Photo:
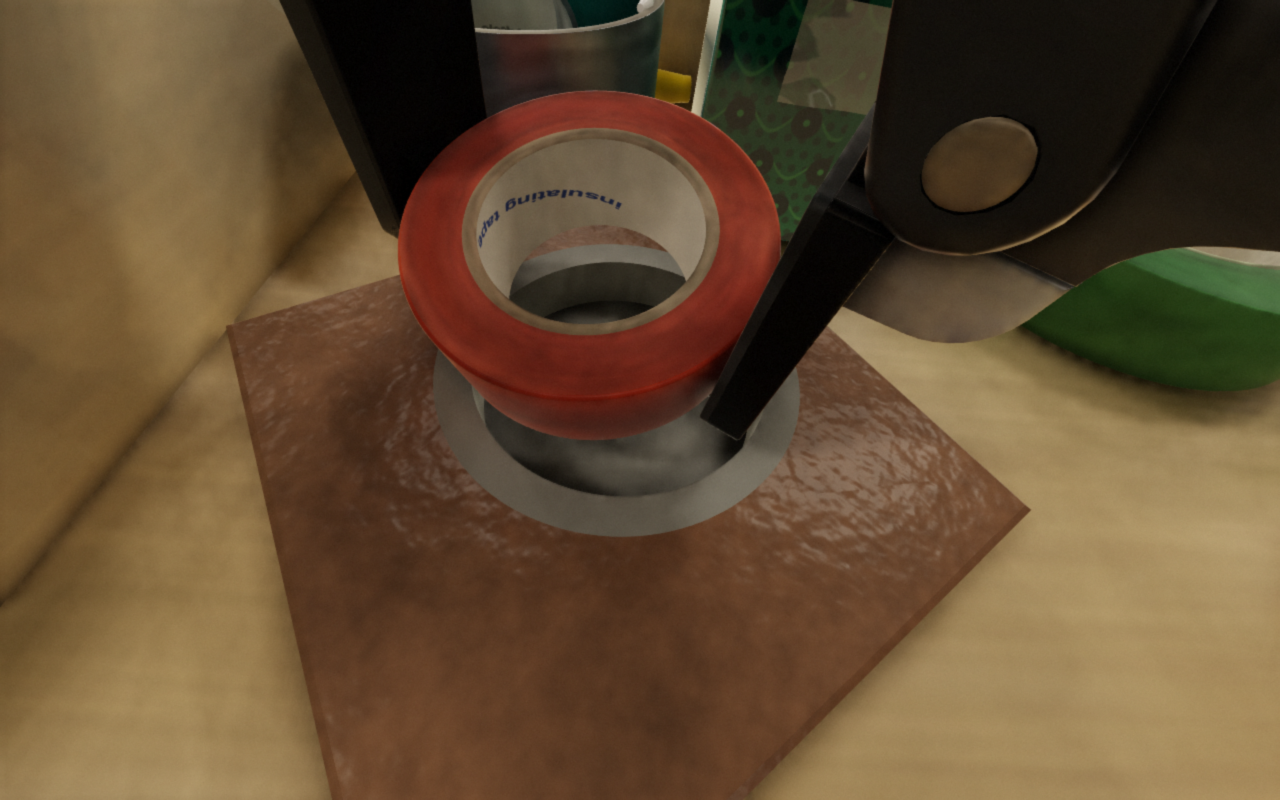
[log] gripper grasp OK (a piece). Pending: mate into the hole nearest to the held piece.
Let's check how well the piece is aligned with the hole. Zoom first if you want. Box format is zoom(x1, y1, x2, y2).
zoom(330, 0, 950, 620)
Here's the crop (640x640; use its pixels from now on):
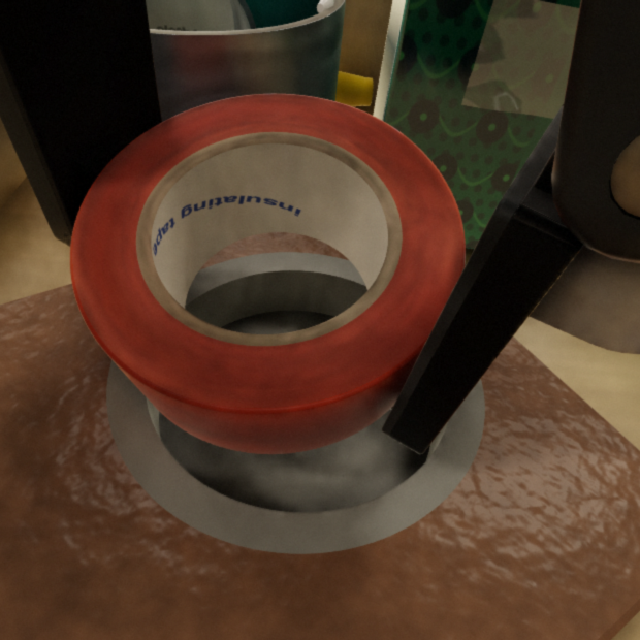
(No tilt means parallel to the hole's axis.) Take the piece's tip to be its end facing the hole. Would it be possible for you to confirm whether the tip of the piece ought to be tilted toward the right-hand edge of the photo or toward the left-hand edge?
It ought to be tilted toward the left-hand edge.
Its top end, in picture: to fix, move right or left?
right
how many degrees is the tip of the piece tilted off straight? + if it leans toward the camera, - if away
-14°
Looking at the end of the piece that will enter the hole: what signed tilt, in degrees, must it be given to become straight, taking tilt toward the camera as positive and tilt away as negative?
14°
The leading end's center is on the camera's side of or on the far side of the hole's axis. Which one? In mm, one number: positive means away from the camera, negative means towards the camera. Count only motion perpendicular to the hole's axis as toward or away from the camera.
7
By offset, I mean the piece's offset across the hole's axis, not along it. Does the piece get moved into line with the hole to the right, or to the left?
right
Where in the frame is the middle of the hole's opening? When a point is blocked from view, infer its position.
(302, 370)
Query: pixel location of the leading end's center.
(278, 307)
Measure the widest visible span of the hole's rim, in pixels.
306
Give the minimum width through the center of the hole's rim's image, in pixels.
240
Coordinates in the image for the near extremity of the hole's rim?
(297, 513)
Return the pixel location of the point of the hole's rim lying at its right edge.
(449, 379)
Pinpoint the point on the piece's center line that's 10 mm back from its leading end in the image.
(274, 271)
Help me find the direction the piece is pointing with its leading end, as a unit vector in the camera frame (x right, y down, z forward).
[-0.02, 0.34, 0.94]
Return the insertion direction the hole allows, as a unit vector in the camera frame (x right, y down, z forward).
[-0.09, 0.55, 0.83]
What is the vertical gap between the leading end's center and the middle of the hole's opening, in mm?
8
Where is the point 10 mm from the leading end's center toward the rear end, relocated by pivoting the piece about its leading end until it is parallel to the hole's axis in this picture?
(279, 260)
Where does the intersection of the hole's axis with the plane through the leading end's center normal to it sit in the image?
(305, 339)
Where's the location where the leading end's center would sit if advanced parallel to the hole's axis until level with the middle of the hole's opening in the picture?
(277, 339)
